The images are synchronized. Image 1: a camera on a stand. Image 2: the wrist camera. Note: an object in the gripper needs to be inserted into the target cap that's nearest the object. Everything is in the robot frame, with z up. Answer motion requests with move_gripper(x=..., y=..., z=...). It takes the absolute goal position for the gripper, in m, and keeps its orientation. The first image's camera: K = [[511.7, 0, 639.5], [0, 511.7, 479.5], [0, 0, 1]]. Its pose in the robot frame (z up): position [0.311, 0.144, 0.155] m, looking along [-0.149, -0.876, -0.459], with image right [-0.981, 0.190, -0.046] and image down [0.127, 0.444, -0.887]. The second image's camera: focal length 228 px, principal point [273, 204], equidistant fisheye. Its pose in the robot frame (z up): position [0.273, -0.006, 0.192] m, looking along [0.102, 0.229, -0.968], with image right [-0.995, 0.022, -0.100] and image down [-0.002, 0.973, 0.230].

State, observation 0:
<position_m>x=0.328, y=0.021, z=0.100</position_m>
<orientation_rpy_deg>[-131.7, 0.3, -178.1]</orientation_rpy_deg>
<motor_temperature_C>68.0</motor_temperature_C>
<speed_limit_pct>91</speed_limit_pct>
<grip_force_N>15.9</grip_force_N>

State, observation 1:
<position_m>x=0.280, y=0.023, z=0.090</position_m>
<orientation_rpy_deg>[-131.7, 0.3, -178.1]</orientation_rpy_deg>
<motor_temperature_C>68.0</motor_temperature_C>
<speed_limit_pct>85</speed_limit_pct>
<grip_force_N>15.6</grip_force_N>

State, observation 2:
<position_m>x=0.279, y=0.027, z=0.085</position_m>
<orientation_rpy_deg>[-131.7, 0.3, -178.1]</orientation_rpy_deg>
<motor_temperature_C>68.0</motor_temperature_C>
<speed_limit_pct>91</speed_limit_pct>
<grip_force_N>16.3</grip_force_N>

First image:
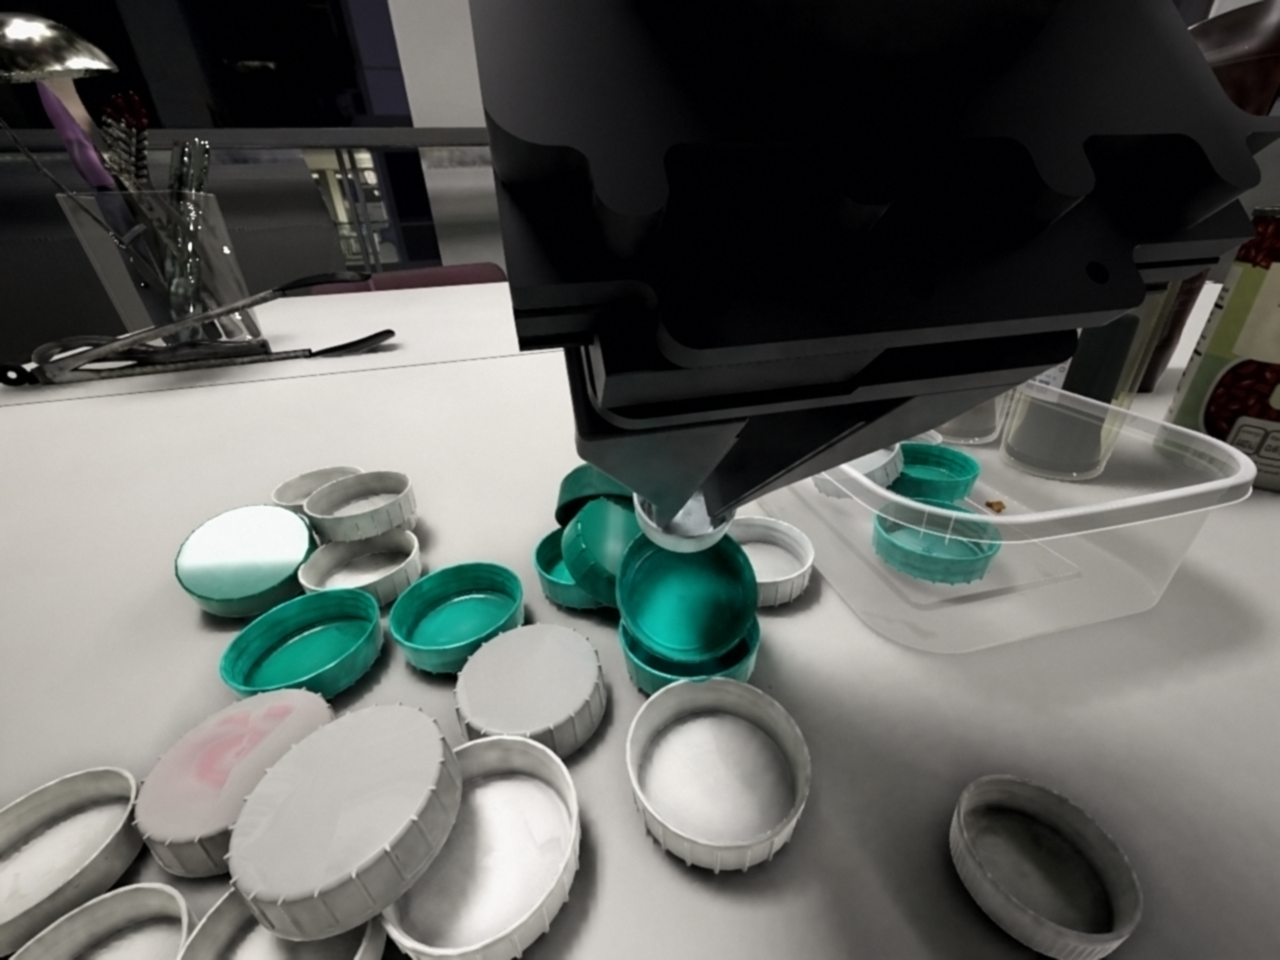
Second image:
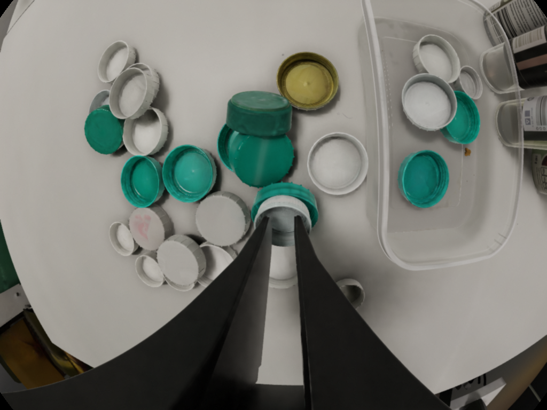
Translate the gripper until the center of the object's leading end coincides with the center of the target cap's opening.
move_gripper(x=0.280, y=0.035, z=0.066)
